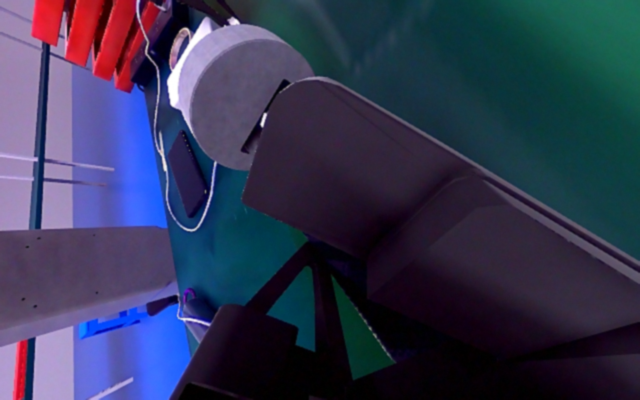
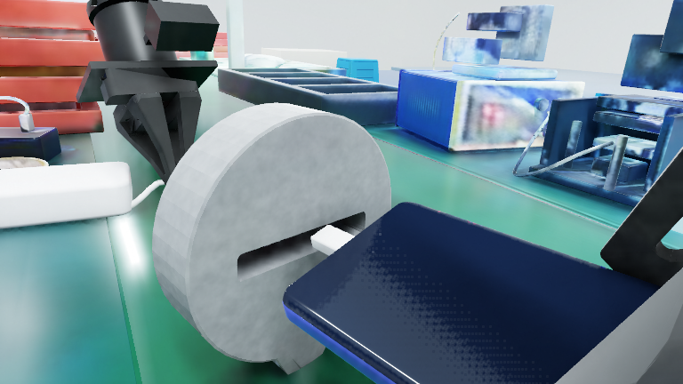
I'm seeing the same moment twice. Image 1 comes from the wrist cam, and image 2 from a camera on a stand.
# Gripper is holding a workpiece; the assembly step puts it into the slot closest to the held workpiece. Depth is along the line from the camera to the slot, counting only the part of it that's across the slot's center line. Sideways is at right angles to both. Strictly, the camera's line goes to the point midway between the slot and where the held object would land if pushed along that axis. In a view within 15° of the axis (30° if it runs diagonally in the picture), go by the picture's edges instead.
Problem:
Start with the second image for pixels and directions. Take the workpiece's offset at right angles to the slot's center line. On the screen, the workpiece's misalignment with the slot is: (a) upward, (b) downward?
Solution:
(a) upward
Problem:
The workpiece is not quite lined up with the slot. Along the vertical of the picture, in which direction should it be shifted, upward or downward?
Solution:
Downward
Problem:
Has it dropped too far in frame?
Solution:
No
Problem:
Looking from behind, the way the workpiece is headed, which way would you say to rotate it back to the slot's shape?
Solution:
Clockwise.
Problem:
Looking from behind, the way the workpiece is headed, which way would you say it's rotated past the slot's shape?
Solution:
Counterclockwise.
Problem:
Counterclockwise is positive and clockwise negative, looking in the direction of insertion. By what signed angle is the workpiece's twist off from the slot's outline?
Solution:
+15°
